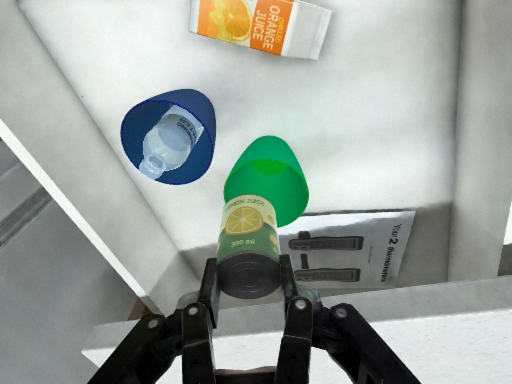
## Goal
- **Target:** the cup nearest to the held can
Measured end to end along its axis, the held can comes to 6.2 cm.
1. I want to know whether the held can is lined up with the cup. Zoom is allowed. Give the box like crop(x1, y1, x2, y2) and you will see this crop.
crop(130, 140, 330, 340)
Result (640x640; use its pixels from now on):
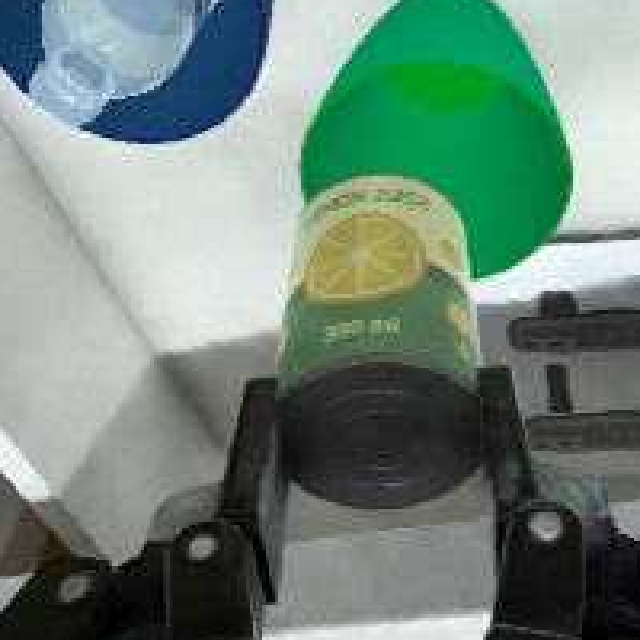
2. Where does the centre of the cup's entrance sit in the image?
(434, 182)
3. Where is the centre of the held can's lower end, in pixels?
(379, 240)
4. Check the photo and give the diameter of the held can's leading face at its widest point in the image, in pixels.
170
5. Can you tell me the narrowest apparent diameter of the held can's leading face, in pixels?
133
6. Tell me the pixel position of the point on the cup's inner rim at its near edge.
(450, 67)
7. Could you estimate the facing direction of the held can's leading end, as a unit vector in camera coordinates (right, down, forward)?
[-0.02, -0.56, 0.83]
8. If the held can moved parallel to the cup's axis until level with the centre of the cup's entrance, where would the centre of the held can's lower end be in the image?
(392, 155)
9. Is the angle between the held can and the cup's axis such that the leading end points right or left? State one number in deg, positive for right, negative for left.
-6
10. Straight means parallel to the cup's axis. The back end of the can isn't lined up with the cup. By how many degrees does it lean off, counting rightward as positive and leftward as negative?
+6°
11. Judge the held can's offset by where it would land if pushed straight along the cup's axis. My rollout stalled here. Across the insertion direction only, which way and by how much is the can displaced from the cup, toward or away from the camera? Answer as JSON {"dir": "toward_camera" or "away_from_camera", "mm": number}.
{"dir": "toward_camera", "mm": 7.5}
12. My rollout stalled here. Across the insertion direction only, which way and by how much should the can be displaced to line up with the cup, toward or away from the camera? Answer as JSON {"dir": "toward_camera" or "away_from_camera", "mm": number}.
{"dir": "away_from_camera", "mm": 7.5}
